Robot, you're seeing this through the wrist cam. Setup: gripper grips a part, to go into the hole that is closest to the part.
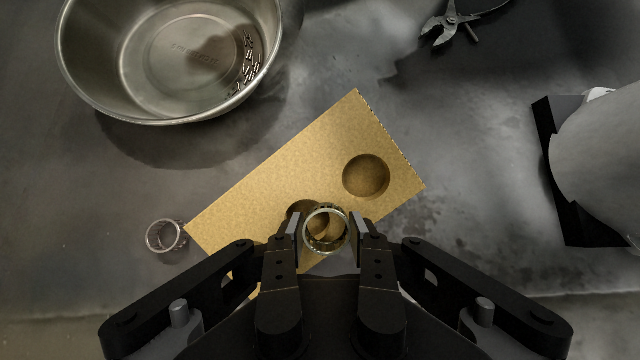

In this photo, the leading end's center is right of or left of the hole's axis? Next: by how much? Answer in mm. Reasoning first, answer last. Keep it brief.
Leading end at (326, 223), hole at (306, 221)
Gap along the axis ≈ 1.8 mm
Pushed straight in, it lands at (326, 222)
Its miss has a component of 19.3 px right
Scale that way ≈ 1.31 px/mm
Offset = 19.3 / 1.31 = 14.7 mm
Answer: Right, 14.7 mm
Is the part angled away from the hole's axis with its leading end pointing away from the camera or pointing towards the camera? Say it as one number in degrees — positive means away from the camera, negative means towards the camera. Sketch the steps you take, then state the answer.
Leading end at (326, 223)
10 mm back along its center line: (326, 228)
If it were straight, that would be at (326, 229)
The difference has a component of 0.7 px towards the camera
At about 1.33 px/mm, that's 0.7 / 1.33 = 0.5 mm
Its back end leans asin(0.5 / 10) = 3° that way, so its leading end points away from the camera
Answer: 3
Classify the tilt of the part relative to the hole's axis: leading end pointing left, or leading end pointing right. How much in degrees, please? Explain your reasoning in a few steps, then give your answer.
Leading end at (326, 223)
10 mm back along its center line: (326, 228)
If it were straight, that would be at (326, 229)
The difference has a component of 0.0 px left
At about 1.42 px/mm, that's 0.0 / 1.42 = 0.0 mm
Its back end leans asin(0.0 / 10) = 0° that way
Answer: 0 deg
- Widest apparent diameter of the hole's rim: 46 px
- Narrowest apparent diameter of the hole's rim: 43 px
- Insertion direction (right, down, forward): [0.02, -0.19, 0.98]
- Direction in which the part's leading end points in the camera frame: [0.02, -0.14, 0.99]
